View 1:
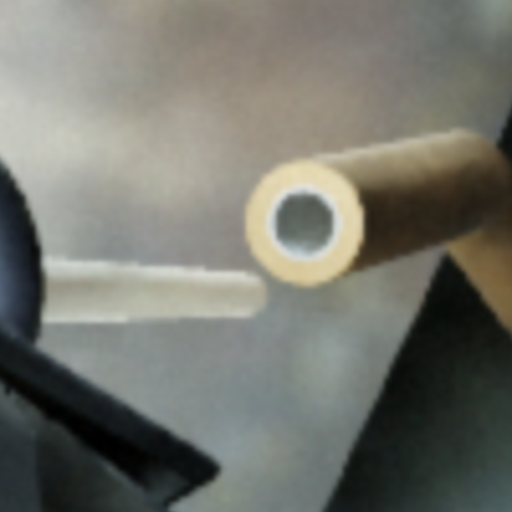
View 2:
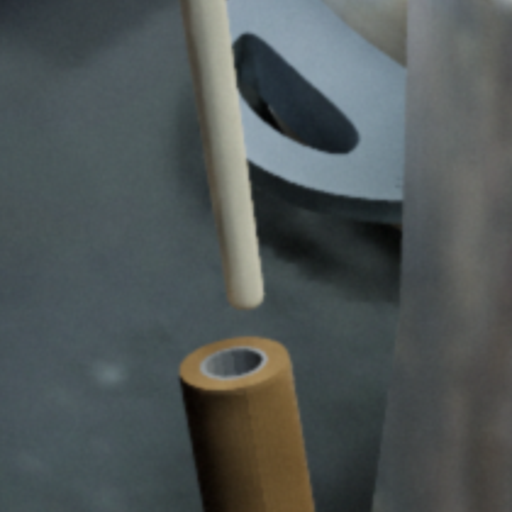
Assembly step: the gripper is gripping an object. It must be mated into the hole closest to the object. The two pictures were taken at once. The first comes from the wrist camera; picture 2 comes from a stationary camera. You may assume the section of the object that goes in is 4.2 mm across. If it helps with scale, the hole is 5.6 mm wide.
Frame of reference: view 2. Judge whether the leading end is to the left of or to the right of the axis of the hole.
Right
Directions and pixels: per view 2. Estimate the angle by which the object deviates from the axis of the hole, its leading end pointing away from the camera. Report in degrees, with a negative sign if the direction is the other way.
6
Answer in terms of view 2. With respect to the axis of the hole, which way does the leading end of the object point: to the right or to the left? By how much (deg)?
Left, 1°
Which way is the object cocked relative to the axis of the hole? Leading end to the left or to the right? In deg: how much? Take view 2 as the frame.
Left, 1°
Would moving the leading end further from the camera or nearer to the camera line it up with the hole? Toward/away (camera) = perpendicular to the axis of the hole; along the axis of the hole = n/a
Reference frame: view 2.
Nearer
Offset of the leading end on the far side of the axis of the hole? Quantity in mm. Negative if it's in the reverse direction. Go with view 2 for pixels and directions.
7
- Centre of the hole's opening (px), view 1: (304, 223)
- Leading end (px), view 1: (250, 294)
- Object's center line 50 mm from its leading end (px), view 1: (37, 290)
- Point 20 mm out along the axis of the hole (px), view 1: (229, 242)
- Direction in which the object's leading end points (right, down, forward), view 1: [0.38, -0.01, 0.93]
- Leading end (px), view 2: (246, 304)
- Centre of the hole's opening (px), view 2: (233, 362)
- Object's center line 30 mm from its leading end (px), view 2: (206, 30)
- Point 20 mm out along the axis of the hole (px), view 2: (201, 172)
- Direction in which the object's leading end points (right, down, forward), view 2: [0.14, 0.89, 0.43]
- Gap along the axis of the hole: 3 mm
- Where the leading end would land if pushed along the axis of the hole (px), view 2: (250, 327)
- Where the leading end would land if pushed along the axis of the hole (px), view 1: (259, 292)
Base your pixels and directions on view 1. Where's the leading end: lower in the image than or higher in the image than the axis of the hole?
Lower
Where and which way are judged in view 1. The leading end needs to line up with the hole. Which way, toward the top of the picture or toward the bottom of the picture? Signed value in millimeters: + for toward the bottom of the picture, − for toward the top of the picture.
-5
